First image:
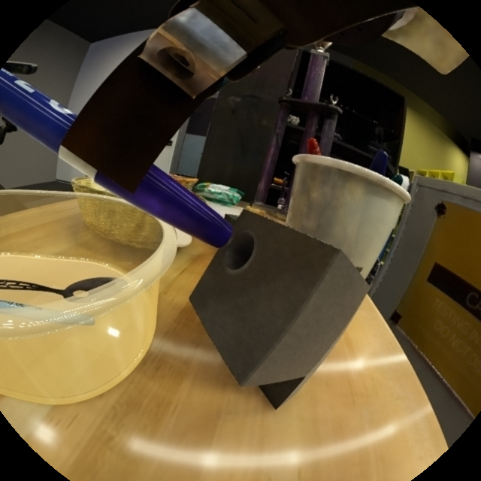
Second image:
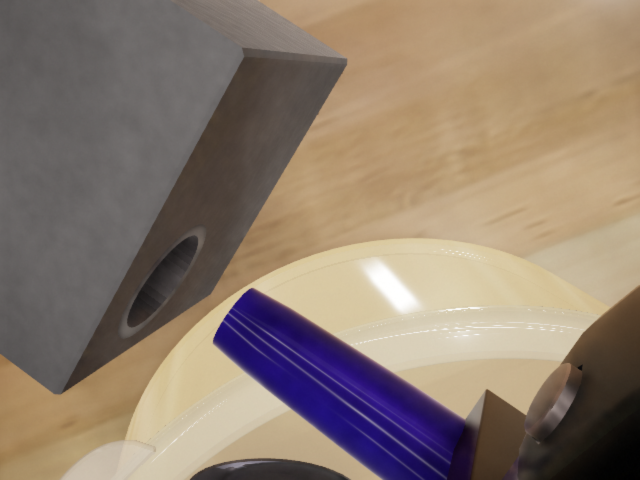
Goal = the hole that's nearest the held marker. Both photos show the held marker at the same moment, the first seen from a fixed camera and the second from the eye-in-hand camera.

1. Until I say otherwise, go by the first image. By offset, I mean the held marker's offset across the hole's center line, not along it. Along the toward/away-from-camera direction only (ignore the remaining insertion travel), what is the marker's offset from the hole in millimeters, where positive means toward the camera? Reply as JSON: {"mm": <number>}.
{"mm": 3.1}
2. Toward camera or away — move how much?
3.1 mm away from the camera.
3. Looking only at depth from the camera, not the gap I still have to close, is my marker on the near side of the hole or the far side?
It's on the near side.
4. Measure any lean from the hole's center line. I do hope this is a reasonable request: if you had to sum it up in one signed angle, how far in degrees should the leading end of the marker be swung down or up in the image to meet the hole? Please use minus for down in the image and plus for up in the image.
+2°
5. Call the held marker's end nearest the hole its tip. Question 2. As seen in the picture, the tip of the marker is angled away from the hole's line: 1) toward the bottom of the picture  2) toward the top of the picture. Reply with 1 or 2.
1
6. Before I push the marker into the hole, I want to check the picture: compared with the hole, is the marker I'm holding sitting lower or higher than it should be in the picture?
higher
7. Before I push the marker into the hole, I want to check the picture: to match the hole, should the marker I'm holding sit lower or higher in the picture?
lower
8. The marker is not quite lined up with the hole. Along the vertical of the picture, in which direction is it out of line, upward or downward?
Upward
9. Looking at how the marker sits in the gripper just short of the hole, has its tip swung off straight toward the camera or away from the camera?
Its tip has swung 2° away from the camera.
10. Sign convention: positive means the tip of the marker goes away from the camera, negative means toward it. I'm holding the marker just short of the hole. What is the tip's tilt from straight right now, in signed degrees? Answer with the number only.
2
